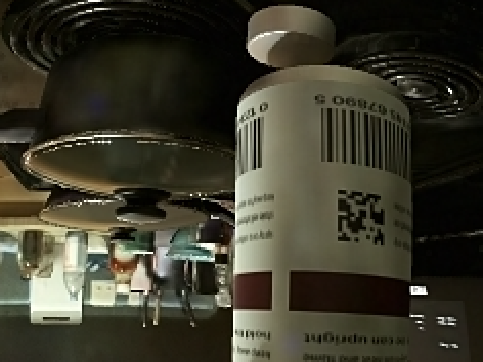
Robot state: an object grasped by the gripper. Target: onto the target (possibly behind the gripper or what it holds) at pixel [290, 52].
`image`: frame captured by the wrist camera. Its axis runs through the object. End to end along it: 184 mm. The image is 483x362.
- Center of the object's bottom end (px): [323, 99]
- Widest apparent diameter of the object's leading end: 162 px
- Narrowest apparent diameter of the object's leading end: 63 px
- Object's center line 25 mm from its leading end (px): [324, 171]
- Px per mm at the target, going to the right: 3.4
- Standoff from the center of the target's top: 11.2 mm
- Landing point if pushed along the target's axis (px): [324, 69]
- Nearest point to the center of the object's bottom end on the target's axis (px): [288, 83]

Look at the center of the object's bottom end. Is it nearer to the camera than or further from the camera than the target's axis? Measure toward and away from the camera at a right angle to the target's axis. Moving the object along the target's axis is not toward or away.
Further

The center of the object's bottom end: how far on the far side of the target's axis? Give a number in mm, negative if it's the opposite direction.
10.4

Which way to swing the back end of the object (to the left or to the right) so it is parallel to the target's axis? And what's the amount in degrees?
3° left

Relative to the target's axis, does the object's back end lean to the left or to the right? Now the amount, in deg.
3° right

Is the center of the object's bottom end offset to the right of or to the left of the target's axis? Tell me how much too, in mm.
10.5 mm right

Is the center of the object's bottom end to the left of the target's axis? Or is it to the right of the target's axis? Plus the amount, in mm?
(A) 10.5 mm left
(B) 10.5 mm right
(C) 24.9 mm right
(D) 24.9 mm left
B
